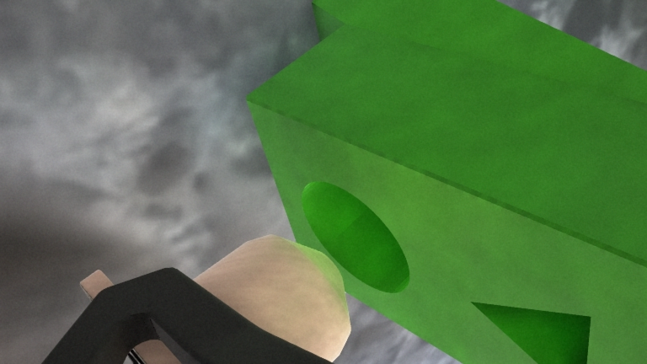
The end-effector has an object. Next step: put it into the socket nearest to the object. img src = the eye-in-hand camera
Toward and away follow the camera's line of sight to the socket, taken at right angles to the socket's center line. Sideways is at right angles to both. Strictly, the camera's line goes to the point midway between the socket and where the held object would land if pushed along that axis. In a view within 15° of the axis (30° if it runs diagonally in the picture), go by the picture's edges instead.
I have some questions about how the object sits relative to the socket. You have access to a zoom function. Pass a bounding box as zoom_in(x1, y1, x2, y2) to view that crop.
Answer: zoom_in(150, 64, 450, 364)
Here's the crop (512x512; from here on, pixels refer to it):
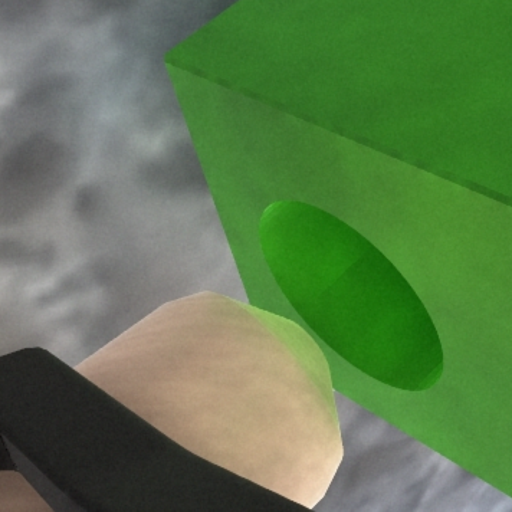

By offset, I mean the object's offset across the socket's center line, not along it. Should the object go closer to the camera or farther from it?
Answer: Farther

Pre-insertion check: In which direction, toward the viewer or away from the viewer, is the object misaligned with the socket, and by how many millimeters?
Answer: Toward the viewer, 3.8 mm

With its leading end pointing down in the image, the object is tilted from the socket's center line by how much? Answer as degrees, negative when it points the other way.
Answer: 4

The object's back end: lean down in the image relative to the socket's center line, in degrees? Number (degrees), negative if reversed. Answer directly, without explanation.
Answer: -4

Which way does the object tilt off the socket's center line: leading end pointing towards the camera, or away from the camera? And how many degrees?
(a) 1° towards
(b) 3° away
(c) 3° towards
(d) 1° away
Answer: c

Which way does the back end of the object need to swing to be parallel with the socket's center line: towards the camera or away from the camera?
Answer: Towards
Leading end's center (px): [304, 347]
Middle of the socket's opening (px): [346, 298]
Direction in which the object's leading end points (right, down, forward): [0.73, -0.56, 0.40]
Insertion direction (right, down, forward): [0.67, -0.59, 0.45]
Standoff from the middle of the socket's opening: 10.9 mm
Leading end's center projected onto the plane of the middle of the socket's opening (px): [359, 294]
